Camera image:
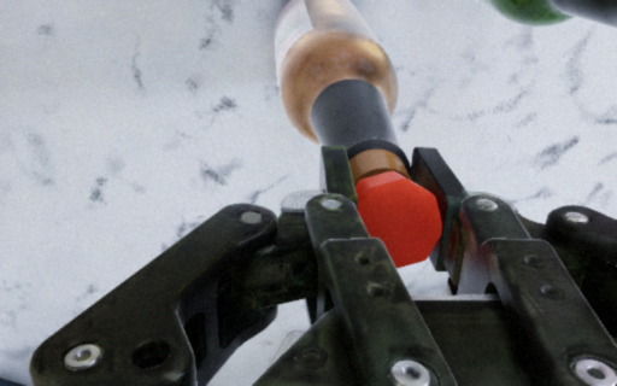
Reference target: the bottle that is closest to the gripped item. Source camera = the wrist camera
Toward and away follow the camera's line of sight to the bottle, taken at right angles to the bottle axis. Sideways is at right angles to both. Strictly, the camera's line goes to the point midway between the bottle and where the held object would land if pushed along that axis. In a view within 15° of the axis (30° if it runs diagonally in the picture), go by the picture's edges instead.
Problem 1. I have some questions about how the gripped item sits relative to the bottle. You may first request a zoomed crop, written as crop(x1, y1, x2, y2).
crop(280, 110, 430, 260)
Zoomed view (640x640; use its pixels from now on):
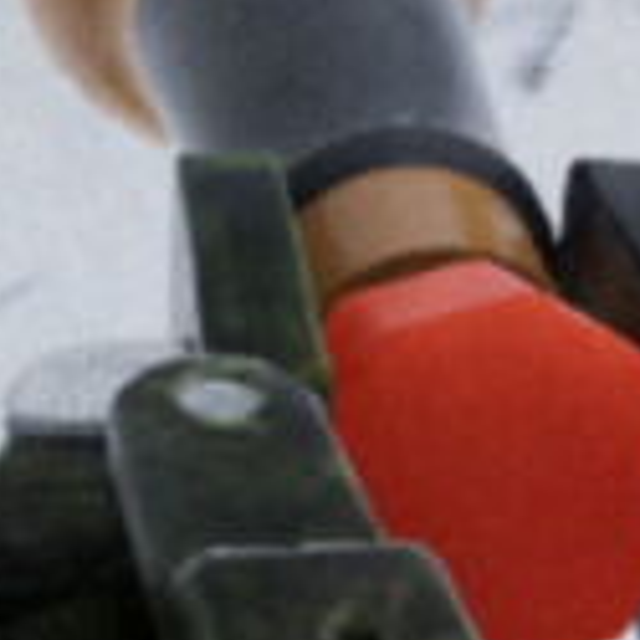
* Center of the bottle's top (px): (431, 375)
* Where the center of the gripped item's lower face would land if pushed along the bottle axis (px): (431, 381)
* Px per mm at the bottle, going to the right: 14.6
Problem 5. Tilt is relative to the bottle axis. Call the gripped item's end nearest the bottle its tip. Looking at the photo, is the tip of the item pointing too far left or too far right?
It's pointing too far left.
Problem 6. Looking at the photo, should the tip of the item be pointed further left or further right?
It should be pointed further right.
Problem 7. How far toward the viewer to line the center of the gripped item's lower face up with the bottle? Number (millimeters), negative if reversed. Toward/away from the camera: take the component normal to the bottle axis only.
0
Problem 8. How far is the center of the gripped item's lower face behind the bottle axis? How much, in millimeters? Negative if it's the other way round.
0
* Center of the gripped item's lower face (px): (455, 446)
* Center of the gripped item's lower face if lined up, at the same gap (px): (456, 440)
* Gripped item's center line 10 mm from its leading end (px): (489, 472)
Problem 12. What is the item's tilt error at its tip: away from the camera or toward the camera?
The tip is off by 22.5° away from the camera.
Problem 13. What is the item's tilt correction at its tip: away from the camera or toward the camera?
The tip needs 22.5° toward the camera.
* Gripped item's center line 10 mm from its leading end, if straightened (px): (488, 533)
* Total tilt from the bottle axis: 23.8°
